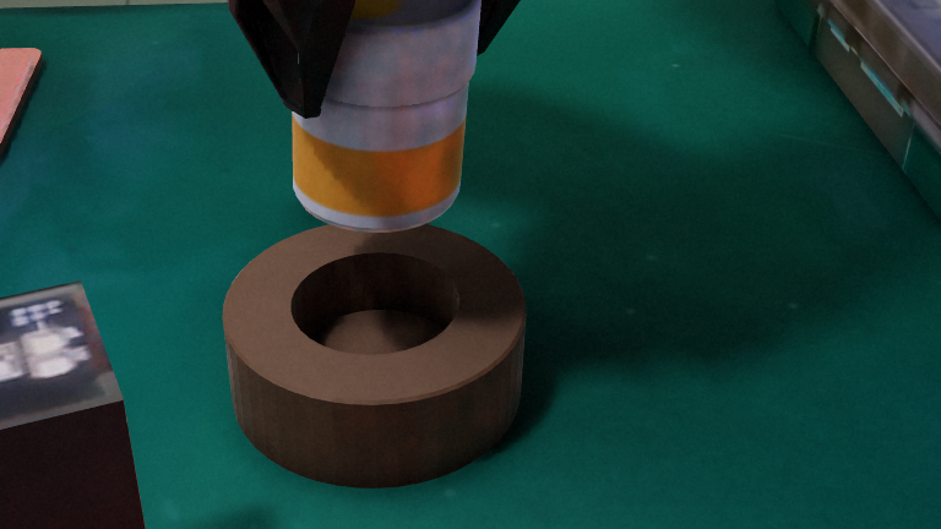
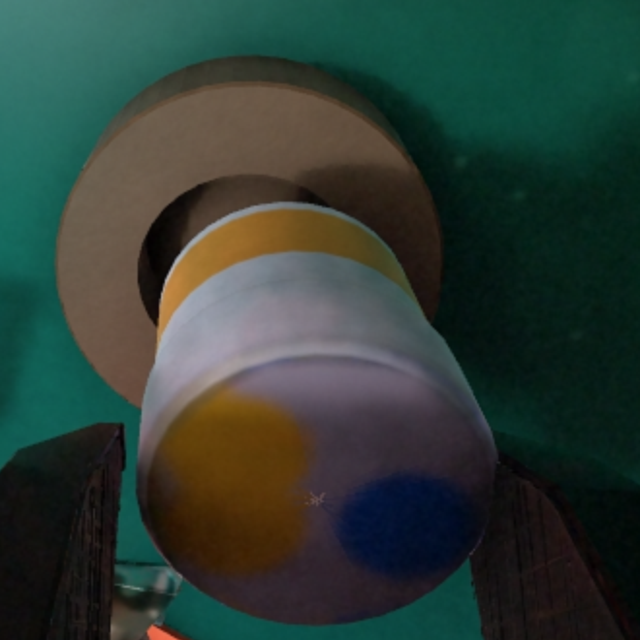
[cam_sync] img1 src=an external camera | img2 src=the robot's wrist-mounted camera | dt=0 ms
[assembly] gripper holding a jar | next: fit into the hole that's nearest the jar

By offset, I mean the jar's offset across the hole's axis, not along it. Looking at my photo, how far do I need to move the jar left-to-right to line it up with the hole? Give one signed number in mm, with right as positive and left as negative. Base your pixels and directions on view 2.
-4.8 mm
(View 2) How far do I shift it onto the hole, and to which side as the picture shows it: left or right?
4.8 mm to the left
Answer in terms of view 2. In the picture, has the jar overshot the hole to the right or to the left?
It has overshot to the right.
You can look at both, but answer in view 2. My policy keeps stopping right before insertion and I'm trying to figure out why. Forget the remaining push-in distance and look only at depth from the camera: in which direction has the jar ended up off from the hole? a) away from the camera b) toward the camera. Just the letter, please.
b
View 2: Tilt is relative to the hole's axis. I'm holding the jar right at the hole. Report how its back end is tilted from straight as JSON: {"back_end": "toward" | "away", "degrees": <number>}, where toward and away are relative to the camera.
{"back_end": "away", "degrees": 2}
